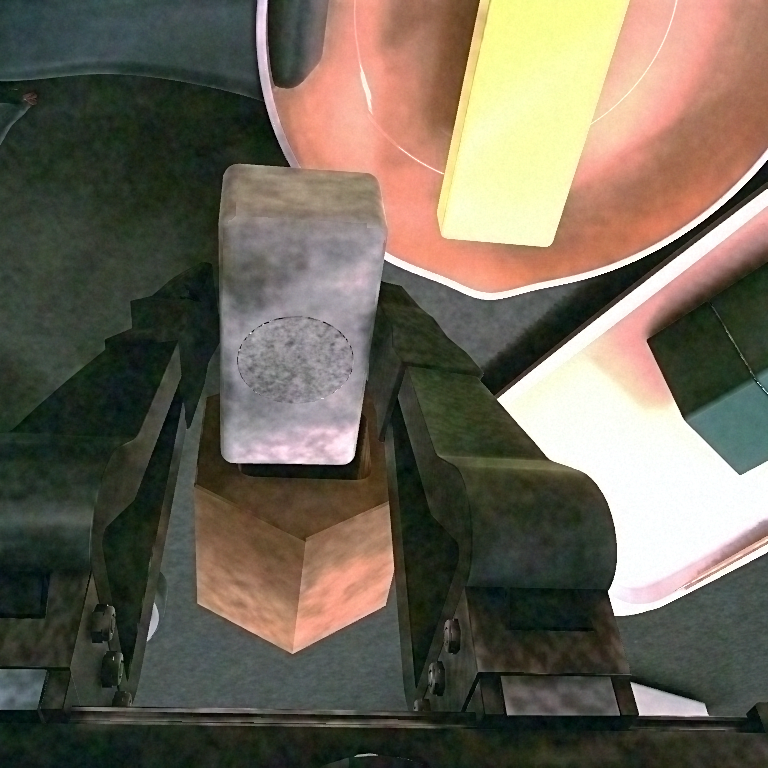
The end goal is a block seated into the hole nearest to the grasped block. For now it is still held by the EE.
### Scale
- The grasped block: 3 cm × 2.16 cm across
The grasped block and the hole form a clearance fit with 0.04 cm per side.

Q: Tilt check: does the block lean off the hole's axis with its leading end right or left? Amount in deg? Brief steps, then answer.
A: Leading end at (287, 434)
50 mm back along its center line: (300, 255)
If it were straight, that would be at (302, 255)
The difference has a component of 2.4 px left
At about 5.21 px/mm, that's 2.4 / 5.21 = 0.5 mm
Its back end leans asin(0.5 / 50) = 1° that way, so its leading end points right
=> right, 1°

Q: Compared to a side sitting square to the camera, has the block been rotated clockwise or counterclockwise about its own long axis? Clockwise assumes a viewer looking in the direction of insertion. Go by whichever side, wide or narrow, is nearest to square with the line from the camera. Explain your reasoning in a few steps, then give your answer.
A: Across its leading end, its midline runs from (224, 433) to (350, 436)
Square to the camera, that would run from (224, 431) to (350, 438)
So it's rolled about 3° counterclockwise
=> counterclockwise

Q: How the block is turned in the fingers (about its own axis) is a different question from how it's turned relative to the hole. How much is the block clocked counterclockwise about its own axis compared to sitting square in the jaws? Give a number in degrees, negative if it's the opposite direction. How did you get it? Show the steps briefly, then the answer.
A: Across its leading end, its midline runs from (224, 433) to (350, 436)
Square in the fingers, that would run from (224, 432) to (350, 437)
So it's rolled about 1° counterclockwise
=> 1

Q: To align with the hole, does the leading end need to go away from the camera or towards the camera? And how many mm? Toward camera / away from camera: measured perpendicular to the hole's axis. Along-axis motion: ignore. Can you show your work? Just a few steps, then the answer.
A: Leading end at (287, 434), hole at (305, 442)
Gap along the axis ≈ 4.0 mm
Pushed straight in, it lands at (286, 446)
Its miss has a component of 5.6 px towards the camera
Scale that way ≈ 3.08 px/mm
Offset = 5.6 / 3.08 = 1.8 mm
=> away, 1.8 mm
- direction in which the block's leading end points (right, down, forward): [-0.12, 0.73, 0.67]
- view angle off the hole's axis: 43°
